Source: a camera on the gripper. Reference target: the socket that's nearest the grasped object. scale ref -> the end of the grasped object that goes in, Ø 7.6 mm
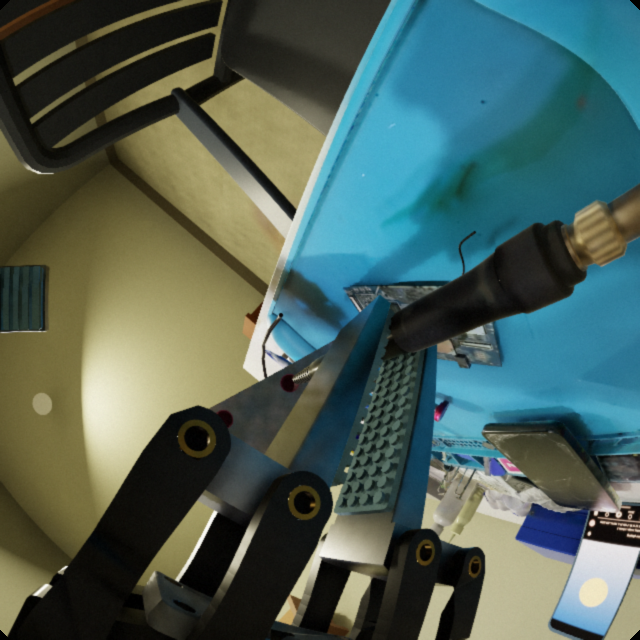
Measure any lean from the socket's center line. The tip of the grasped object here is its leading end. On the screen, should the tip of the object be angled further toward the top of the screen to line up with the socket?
Yes
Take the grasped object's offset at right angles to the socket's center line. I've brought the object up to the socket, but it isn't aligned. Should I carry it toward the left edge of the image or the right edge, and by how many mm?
The left edge, 1 mm
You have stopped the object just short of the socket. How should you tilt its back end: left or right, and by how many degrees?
Left, 7°
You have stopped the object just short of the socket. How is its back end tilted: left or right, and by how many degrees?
Right, 7°
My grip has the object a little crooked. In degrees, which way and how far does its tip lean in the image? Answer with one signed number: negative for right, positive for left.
7°
